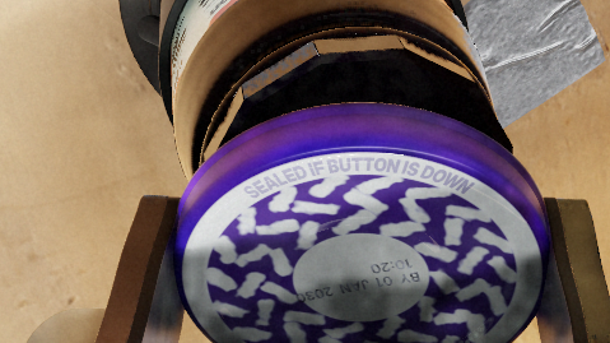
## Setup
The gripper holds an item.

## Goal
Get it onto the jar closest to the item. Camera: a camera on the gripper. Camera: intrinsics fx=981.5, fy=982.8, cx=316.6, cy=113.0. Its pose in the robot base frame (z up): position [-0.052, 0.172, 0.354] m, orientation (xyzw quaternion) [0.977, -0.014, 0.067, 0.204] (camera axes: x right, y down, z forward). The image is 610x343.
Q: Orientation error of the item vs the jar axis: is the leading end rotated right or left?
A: Right
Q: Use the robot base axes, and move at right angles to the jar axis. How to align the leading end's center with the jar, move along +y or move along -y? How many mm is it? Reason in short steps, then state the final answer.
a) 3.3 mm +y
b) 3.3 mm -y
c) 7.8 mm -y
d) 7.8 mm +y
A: Move right ≈ 3.4 mm, along [0.95, 0.31, 0.00]
Move farther from the camera ≈ -2.4 mm, along [0.31, -0.95, 0.00]
y: 3.4 × 0.31 + -2.4 × -0.95 = 3.3 mm
=> a
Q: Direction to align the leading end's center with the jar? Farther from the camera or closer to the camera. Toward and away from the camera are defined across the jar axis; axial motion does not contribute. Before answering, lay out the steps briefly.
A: Leading end at [360, 244], jar at [362, 195]
Gap along the axis ≈ 12.2 mm
Pushed straight on, it lands at [349, 211]
Its miss has a component of 10.7 px farther from the camera
Scale that way ≈ 4.51 px/mm
Offset = 10.7 / 4.51 = 2.4 mm
=> Closer
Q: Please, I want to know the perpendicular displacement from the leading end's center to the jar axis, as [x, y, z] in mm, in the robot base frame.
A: [2.5, 3.3, 0.0]
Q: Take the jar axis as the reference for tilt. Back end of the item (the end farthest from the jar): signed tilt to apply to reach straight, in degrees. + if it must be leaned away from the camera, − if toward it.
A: -13°
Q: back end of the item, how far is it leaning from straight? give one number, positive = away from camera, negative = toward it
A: +13°
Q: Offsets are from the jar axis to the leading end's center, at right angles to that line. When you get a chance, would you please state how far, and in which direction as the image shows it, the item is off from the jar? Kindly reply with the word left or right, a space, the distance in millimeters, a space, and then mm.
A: left 3.4 mm
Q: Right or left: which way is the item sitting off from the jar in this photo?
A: left
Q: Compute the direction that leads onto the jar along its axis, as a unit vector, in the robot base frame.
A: [0.00, 0.00, -1.00]
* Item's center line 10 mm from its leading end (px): [361, 287]
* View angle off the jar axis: 30 deg
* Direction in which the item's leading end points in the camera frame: [0.02, -0.64, 0.77]
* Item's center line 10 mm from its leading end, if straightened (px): [370, 274]
